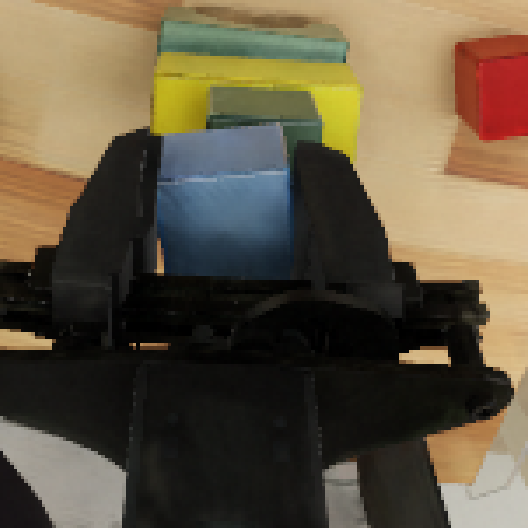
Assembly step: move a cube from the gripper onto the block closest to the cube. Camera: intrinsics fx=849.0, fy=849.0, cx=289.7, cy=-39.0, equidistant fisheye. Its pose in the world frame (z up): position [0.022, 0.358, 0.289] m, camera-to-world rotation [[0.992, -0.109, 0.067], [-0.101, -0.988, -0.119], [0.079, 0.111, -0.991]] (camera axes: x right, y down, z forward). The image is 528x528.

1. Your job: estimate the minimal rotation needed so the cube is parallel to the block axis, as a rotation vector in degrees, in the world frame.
[-1, 0, 0]
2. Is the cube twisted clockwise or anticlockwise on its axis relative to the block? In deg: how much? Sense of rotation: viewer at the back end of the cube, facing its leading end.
9.0° anticlockwise
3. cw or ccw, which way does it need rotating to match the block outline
cw
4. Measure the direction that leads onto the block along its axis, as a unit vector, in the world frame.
[0.00, 0.00, -1.00]
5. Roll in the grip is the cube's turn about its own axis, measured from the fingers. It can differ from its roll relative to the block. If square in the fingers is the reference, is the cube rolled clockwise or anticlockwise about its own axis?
anticlockwise
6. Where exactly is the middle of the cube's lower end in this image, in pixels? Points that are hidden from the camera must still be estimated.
[226, 182]
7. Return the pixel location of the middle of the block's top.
[262, 173]
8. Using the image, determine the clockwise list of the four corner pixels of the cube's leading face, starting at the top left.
[160, 132], [280, 121], [290, 228], [174, 239]
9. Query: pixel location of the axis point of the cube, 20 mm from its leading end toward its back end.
[227, 215]
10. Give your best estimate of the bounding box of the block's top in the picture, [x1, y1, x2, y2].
[201, 114, 325, 228]
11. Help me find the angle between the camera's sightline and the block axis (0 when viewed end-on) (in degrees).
20.8
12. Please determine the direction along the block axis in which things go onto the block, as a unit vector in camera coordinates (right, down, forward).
[-0.08, -0.11, 0.99]
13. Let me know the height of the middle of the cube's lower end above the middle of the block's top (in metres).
0.0058
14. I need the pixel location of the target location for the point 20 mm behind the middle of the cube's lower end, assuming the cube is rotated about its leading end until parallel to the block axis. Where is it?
[227, 214]
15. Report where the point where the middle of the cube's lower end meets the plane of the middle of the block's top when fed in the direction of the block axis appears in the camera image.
[226, 173]
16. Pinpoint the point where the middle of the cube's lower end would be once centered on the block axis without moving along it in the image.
[263, 181]
